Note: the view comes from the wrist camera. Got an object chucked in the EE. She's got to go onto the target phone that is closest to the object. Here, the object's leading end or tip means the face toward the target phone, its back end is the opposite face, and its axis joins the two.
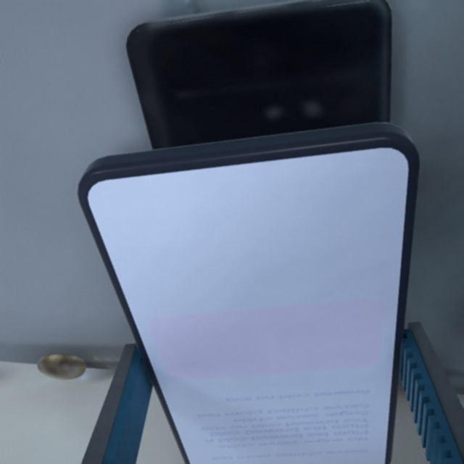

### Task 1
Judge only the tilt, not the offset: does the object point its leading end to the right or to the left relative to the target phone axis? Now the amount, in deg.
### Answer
0 deg
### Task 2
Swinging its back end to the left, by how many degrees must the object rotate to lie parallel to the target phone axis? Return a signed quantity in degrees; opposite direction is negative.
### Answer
0
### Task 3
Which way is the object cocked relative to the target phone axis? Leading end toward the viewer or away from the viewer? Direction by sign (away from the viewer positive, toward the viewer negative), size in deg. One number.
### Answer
-5
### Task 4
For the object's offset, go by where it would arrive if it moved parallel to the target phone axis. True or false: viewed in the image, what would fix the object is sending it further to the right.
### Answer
True
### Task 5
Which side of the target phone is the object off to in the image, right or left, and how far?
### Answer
Left, 7 mm
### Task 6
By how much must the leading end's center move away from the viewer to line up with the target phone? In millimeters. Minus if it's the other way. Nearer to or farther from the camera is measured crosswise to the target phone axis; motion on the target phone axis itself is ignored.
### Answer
-8
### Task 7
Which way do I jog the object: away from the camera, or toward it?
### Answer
toward
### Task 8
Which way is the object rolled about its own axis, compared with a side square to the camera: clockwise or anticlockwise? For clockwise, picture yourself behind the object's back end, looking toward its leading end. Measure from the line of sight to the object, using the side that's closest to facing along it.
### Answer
anticlockwise
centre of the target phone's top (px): [282, 248]
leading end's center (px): [270, 343]
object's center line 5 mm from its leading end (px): [270, 356]
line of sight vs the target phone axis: 35 deg
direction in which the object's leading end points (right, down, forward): [0.02, -0.61, 0.79]
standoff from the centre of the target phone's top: 43 mm
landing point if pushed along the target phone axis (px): [267, 265]
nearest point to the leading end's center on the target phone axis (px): [289, 324]
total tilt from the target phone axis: 5 deg
